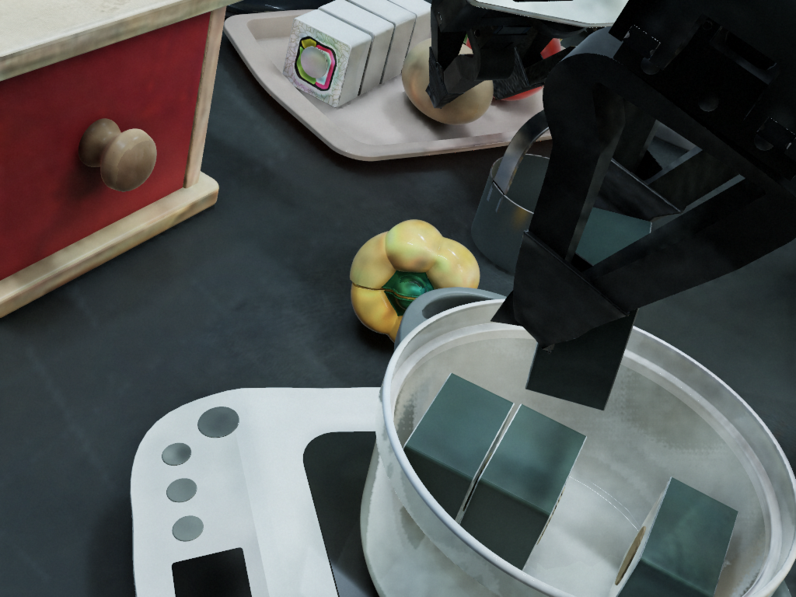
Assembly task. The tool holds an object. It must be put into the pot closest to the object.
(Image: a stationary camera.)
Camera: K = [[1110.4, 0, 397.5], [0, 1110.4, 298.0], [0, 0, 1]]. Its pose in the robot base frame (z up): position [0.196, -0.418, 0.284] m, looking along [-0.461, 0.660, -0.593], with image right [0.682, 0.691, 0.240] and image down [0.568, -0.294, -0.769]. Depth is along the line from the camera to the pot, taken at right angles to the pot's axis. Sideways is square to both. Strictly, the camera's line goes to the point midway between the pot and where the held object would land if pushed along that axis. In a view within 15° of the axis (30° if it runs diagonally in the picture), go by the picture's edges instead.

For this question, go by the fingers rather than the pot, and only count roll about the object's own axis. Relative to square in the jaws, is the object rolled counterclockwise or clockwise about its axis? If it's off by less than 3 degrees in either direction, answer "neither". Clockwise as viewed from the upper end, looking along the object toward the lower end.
counterclockwise
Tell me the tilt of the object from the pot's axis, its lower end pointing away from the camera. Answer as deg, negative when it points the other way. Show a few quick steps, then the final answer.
Lower end at (572, 360)
30 mm back along its center line: (601, 264)
If it were straight, that would be at (612, 270)
The difference has a component of 1.6 px away from the camera
At about 2.12 px/mm, that's 1.6 / 2.12 = 0.8 mm
Its upper end leans asin(0.8 / 30) = 2° that way, so its lower end points toward the camera
Answer: -2
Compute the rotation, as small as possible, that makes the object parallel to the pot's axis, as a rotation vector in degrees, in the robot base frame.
[-1, 6, 0]
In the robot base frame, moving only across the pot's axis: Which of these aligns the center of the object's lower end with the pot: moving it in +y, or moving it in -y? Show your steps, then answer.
Move right ≈ 13.6 mm, along [0.93, 0.37, 0.00]
Move away from the camera ≈ -1.9 mm, along [-0.37, 0.93, 0.00]
y: 13.6 × 0.37 + -1.9 × 0.93 = 3.3 mm
Answer: +y
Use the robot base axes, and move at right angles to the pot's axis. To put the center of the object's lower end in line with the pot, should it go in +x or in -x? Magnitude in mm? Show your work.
Move right ≈ 13.6 mm, along [0.93, 0.37, 0.00]
Move away from the camera ≈ -1.9 mm, along [-0.37, 0.93, 0.00]
x: 13.6 × 0.93 + -1.9 × -0.37 = 13.4 mm
Answer: 13.4 mm +x
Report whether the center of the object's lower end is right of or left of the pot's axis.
left
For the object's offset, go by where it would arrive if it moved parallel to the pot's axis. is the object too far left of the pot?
yes
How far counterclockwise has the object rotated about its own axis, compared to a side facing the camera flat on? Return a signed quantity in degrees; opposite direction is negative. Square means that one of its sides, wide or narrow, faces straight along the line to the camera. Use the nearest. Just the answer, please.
3
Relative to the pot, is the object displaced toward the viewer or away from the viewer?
Away from the viewer
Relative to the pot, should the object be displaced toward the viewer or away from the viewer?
Toward the viewer
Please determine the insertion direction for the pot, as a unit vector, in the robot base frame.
[0.00, 0.00, -1.00]
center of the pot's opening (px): (593, 437)
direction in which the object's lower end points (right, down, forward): [-0.16, 0.82, 0.55]
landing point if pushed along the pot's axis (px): (549, 411)
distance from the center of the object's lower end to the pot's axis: 13.8 mm
